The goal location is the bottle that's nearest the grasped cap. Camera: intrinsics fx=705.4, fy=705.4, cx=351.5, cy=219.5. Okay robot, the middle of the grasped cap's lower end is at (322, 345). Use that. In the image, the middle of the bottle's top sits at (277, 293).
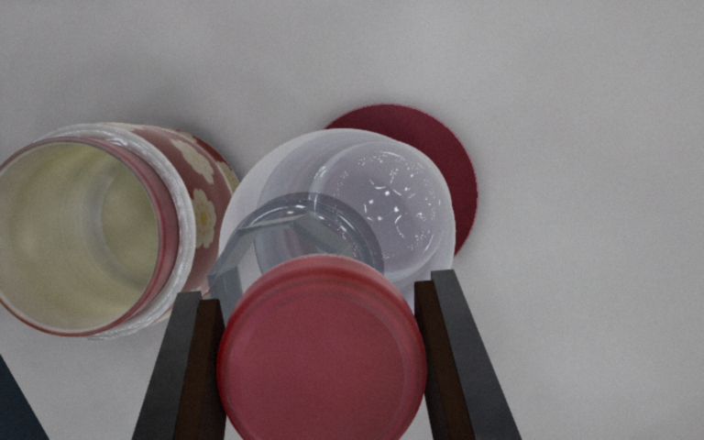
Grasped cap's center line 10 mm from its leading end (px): (322, 361)
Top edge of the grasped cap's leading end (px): (322, 253)
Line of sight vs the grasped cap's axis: 15°
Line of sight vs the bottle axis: 18°
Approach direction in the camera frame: [0.14, -0.09, 0.99]
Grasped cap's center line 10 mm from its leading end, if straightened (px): (311, 361)
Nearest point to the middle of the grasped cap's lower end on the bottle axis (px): (269, 300)
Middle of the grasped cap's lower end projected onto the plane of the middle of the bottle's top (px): (328, 336)
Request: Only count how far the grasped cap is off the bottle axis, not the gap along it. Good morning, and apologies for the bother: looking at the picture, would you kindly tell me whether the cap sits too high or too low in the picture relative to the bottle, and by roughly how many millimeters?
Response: Too low, by 7.5 mm
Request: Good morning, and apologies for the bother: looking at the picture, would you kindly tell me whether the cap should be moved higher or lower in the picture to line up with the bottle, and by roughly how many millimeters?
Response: Higher, by 7.5 mm
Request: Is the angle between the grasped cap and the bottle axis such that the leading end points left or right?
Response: Left
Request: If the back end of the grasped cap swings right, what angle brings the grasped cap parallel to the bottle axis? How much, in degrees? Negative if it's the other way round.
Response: -10
